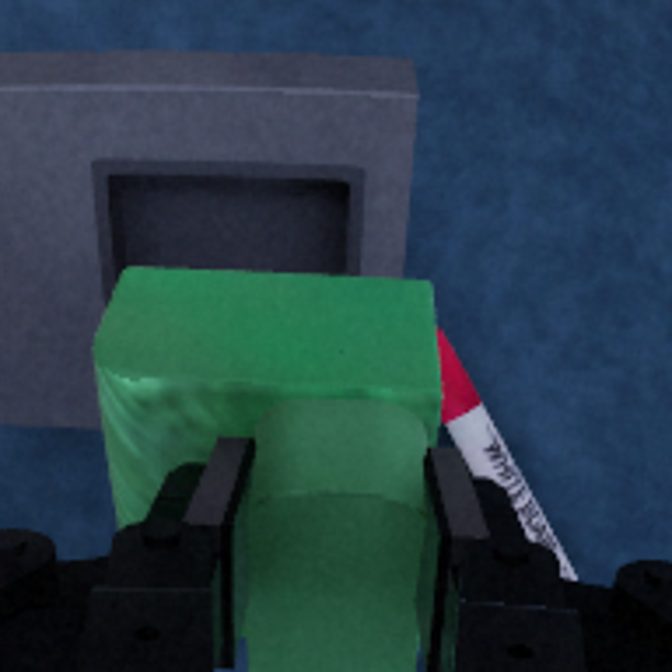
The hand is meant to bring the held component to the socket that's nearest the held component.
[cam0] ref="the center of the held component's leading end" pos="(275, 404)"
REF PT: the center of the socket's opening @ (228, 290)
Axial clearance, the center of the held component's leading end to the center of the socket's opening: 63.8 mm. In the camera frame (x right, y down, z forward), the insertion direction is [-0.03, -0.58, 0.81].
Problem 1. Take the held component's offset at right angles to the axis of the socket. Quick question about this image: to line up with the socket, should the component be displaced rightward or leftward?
It should be displaced leftward.

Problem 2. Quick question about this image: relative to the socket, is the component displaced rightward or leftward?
It's displaced rightward.

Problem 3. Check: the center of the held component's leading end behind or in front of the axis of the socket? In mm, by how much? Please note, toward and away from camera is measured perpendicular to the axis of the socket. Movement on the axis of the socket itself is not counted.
In front, 13.5 mm

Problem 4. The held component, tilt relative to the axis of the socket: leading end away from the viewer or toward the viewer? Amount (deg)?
0°

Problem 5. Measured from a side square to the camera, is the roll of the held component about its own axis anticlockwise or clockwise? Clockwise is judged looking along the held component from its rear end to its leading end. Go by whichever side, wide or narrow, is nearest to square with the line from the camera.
Anticlockwise

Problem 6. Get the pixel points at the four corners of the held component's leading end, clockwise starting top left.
(122, 263), (433, 276), (406, 520), (148, 507)

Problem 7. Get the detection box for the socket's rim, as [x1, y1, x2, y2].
[105, 173, 350, 395]

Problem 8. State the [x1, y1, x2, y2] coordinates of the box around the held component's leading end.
[122, 263, 433, 520]

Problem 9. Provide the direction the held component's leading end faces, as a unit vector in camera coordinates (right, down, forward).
[-0.01, -0.58, 0.81]

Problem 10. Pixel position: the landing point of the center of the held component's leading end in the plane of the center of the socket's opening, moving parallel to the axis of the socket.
(292, 257)
